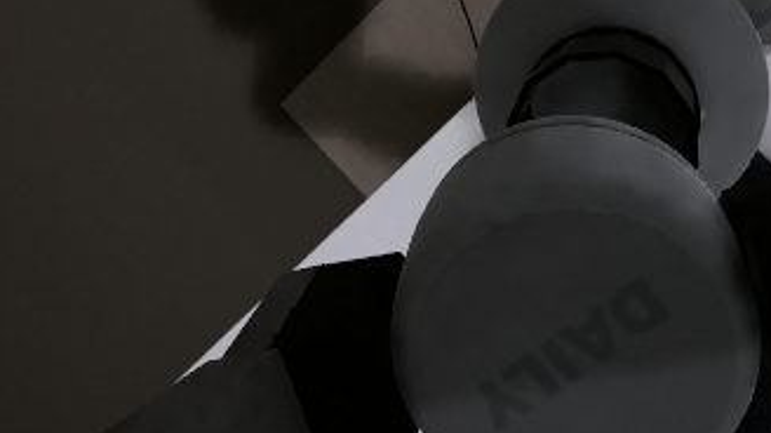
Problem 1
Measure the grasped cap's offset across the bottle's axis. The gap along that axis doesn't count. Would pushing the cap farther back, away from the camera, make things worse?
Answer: Yes
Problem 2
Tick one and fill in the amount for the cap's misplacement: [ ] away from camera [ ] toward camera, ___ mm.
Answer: Away from camera, 3 mm
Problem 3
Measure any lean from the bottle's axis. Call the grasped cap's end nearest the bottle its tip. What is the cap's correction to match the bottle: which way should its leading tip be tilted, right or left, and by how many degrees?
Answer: Right, 8 degrees
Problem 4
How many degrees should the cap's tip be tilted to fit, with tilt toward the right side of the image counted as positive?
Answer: 8°
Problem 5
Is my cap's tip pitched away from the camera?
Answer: Yes.
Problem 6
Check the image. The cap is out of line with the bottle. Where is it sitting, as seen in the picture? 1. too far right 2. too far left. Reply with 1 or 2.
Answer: 1
